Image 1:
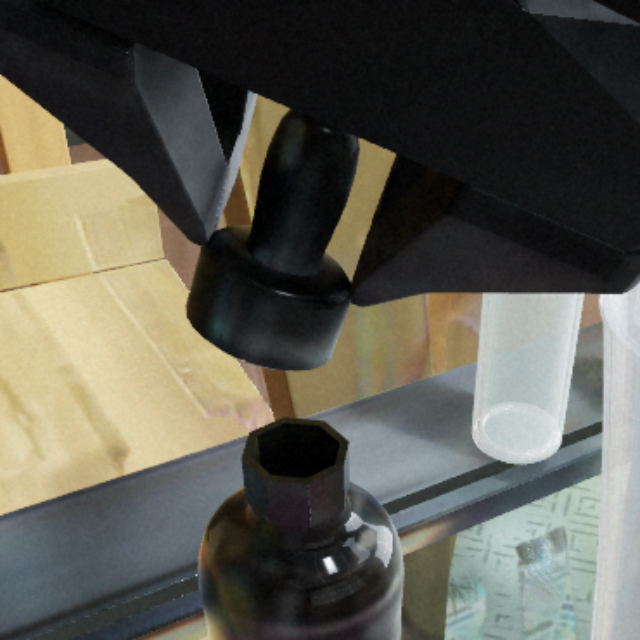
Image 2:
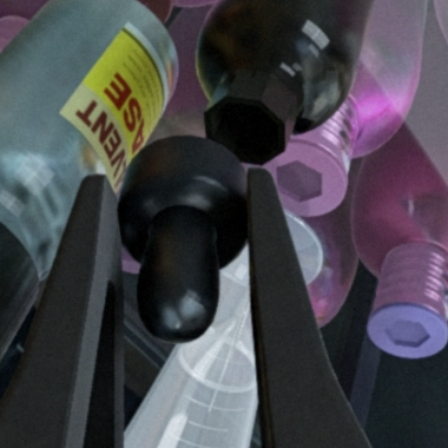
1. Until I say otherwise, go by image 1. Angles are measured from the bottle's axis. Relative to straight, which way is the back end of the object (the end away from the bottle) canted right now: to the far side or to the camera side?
Far side

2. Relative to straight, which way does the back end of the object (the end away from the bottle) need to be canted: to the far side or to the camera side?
Camera side

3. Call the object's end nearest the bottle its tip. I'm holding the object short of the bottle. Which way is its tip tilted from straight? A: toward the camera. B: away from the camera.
A

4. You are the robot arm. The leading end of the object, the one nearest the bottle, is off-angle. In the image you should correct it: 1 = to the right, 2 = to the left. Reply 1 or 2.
1

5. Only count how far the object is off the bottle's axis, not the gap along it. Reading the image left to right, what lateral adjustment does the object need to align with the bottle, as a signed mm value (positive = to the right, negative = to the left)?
+4 mm

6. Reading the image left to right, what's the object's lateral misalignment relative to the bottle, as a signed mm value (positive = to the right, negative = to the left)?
-4 mm

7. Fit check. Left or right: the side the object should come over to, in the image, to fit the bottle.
Right

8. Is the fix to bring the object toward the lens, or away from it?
Toward the lens, 3 mm.
